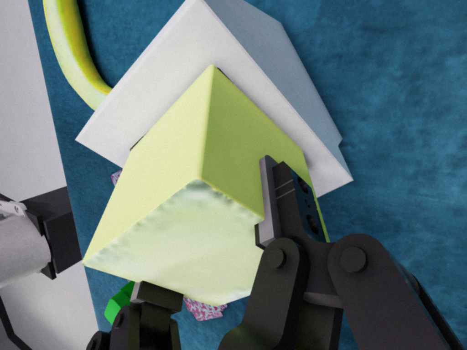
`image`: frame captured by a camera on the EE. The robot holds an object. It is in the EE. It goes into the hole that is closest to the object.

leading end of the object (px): (216, 149)
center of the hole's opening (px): (216, 153)
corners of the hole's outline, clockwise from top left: (127, 149), (216, 65), (302, 156), (216, 207)
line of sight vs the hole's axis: 40.6°
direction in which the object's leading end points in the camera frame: [0.00, -0.72, 0.70]
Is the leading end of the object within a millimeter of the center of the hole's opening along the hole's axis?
yes
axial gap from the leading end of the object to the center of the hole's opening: 0.000 m
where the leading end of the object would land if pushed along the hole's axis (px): (216, 148)
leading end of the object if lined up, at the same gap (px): (216, 153)
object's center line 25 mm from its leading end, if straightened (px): (214, 181)
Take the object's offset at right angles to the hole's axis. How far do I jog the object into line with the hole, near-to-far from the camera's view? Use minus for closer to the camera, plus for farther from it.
+3 mm
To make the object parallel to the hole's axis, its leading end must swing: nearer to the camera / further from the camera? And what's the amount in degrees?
further, 0.5°
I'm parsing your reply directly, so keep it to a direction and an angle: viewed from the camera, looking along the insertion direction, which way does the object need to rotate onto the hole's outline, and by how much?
clockwise 2.6°
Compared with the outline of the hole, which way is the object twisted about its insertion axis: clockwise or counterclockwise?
It's twisted counterclockwise.
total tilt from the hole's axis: 0.5°
